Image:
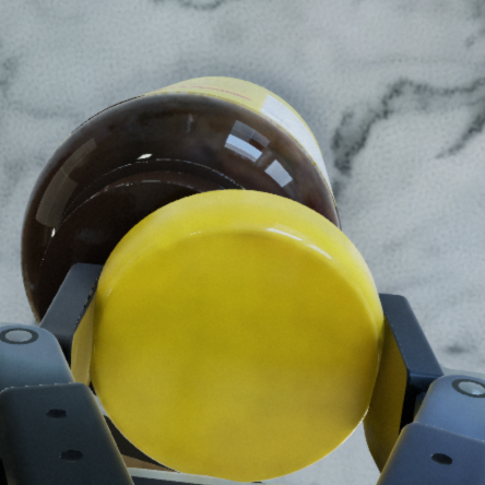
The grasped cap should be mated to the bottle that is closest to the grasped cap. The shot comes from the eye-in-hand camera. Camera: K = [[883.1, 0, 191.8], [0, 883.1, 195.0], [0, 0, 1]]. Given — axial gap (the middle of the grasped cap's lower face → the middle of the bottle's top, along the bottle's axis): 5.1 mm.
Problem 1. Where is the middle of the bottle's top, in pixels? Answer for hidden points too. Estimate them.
(153, 300)

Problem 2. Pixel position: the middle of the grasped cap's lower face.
(235, 324)

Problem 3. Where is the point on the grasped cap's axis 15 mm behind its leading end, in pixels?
(234, 363)

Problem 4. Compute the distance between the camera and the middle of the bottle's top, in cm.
18.1 cm

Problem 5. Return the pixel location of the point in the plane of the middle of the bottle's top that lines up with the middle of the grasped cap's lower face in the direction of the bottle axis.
(236, 316)

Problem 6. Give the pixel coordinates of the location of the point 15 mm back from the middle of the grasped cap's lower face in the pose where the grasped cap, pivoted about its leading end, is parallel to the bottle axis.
(229, 350)

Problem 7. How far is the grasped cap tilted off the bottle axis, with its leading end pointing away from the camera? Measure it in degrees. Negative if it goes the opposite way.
-8

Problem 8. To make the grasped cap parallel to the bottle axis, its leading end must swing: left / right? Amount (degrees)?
right, 6 degrees
